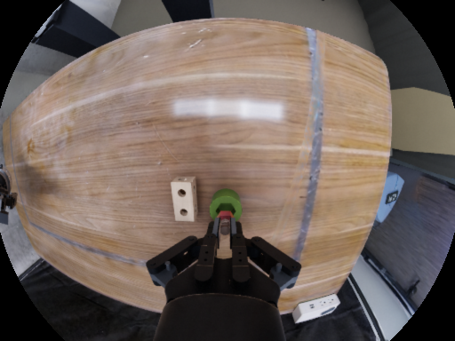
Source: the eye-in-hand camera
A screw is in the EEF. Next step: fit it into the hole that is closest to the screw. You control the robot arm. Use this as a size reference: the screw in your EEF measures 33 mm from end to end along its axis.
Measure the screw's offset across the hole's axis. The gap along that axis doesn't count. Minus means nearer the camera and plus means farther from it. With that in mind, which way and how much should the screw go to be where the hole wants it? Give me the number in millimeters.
-6 mm
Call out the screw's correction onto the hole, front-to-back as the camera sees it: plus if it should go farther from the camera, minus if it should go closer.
-6 mm
